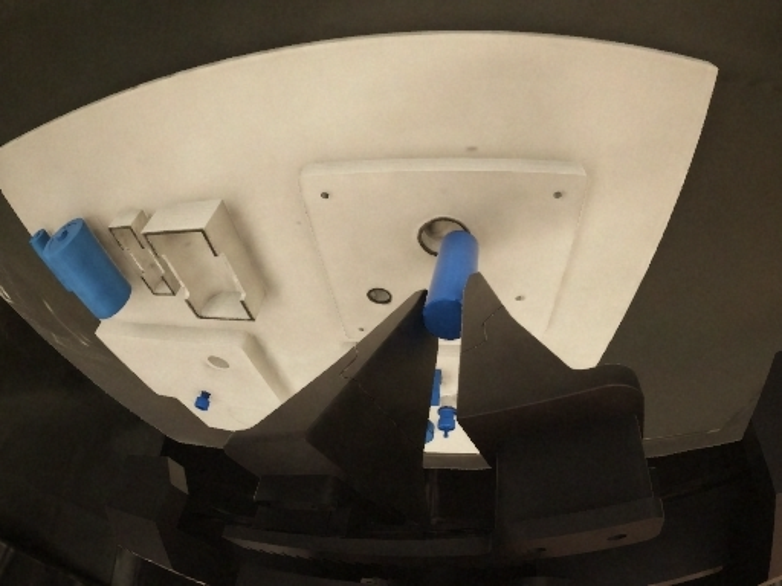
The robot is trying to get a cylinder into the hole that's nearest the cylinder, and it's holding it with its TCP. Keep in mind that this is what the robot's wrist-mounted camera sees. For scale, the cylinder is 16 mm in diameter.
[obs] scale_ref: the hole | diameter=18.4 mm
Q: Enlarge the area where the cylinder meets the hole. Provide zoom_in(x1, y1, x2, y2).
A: zoom_in(340, 170, 570, 400)
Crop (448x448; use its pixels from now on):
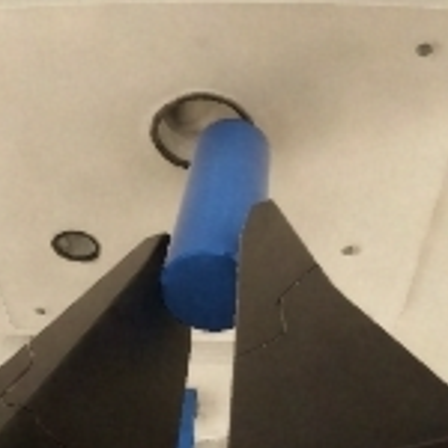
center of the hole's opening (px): (202, 133)
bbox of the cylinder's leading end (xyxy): [194, 117, 271, 186]
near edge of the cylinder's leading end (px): (233, 117)
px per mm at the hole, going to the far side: 3.5
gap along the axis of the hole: 5.6 mm
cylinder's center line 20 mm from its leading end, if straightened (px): (233, 224)
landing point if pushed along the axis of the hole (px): (232, 134)

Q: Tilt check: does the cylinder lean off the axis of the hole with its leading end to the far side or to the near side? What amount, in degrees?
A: 17° to the far side

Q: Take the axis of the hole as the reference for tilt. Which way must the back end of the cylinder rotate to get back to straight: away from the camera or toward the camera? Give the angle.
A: Away from the camera, 17°

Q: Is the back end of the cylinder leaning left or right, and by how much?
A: Left, 5°

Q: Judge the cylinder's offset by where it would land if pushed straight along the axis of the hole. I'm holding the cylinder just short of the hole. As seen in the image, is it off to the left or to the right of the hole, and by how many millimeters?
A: To the right, 6.3 mm

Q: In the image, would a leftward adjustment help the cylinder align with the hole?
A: Yes
